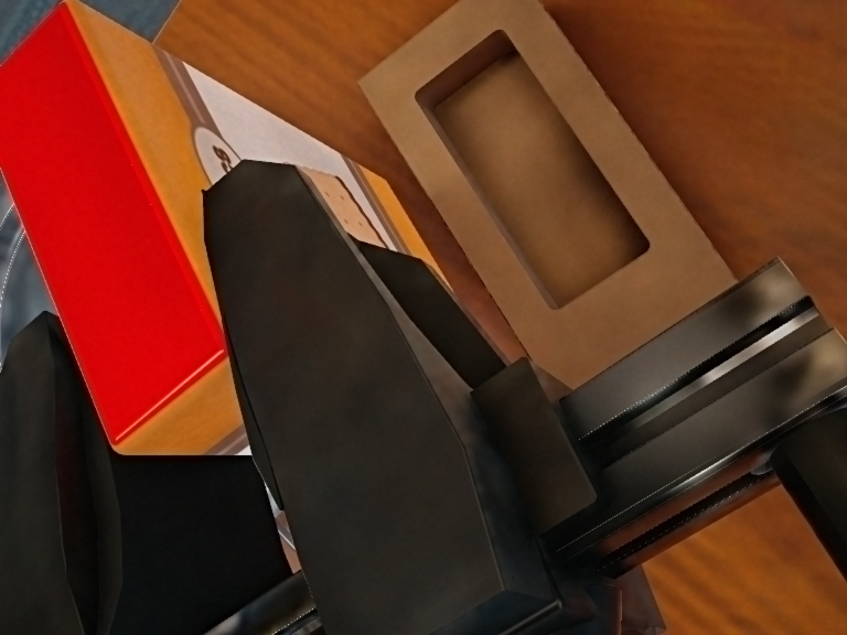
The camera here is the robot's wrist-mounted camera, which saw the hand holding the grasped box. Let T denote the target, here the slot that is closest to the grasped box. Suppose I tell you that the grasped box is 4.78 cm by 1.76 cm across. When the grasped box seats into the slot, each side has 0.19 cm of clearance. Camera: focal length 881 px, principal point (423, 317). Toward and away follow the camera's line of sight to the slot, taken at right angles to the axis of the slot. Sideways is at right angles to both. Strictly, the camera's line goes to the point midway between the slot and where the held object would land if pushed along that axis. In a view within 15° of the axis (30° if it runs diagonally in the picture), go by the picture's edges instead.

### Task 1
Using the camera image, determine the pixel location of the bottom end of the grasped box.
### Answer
(412, 312)
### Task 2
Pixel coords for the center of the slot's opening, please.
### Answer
(526, 167)
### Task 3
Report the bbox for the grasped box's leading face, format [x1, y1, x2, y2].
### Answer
[316, 178, 522, 458]
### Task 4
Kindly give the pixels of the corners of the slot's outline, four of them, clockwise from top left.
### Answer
(411, 94), (501, 25), (653, 247), (552, 313)
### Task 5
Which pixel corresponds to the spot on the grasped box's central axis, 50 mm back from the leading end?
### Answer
(229, 254)
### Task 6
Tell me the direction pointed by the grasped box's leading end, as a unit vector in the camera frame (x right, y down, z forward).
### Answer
[0.44, 0.14, 0.89]
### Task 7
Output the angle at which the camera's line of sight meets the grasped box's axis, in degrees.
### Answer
28°
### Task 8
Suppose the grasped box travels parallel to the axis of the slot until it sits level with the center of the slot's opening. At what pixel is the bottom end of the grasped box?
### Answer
(442, 317)
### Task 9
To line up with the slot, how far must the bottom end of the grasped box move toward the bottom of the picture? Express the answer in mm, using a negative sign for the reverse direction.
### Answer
-32
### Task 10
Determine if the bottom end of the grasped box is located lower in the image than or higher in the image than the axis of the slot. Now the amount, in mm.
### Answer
lower, 32 mm
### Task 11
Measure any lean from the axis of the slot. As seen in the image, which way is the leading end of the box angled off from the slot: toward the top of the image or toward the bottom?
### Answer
bottom
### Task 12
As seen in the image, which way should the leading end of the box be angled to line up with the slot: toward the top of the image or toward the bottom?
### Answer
top
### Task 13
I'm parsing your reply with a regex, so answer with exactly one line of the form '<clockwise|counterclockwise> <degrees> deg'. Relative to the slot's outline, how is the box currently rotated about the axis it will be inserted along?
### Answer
counterclockwise 2 deg
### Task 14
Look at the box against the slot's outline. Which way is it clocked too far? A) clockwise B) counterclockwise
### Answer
B
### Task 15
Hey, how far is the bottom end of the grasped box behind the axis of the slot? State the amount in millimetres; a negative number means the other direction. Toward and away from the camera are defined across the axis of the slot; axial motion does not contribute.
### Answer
2
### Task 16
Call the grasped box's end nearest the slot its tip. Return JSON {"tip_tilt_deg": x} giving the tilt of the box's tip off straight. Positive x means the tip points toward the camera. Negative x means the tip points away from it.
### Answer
{"tip_tilt_deg": 9}
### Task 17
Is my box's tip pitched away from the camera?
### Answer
No.
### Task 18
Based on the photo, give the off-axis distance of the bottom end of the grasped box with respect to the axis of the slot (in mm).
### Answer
32 mm
